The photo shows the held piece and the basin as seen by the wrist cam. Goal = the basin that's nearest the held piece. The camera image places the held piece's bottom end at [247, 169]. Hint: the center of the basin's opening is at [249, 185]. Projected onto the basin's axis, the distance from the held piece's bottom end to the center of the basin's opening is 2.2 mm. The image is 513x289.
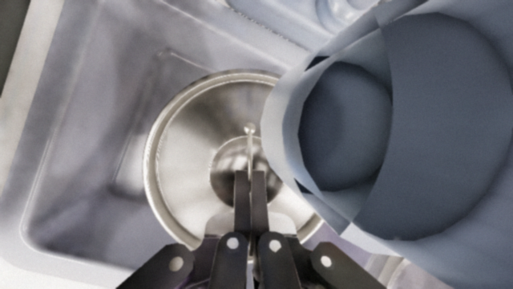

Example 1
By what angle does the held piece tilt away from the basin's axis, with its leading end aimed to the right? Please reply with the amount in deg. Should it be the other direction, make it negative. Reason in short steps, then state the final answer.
Leading end at [247, 169]
20 mm back along its center line: [249, 179]
If it were straight, that would be at [251, 179]
The difference has a component of 1.7 px to the left
At about 1.85 px/mm, that's 1.7 / 1.85 = 0.9 mm
Its tail end leans asin(0.9 / 20) = 3° that way, so its leading end points to the right
Answer: +3

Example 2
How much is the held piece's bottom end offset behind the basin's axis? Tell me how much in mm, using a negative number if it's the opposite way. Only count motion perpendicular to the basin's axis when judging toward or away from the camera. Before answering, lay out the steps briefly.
Leading end at [247, 169], basin at [249, 185]
Gap along the axis ≈ 2.2 mm
Pushed straight in, it lands at [246, 168]
Its miss has a component of 17.1 px toward the viewer
Scale that way ≈ 1.45 px/mm
Offset = 17.1 / 1.45 = 11.8 mm
Answer: -11.8

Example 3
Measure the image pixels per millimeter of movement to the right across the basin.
1.5

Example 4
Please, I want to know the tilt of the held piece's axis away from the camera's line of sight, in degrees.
16 deg

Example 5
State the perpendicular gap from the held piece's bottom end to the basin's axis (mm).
12.0 mm
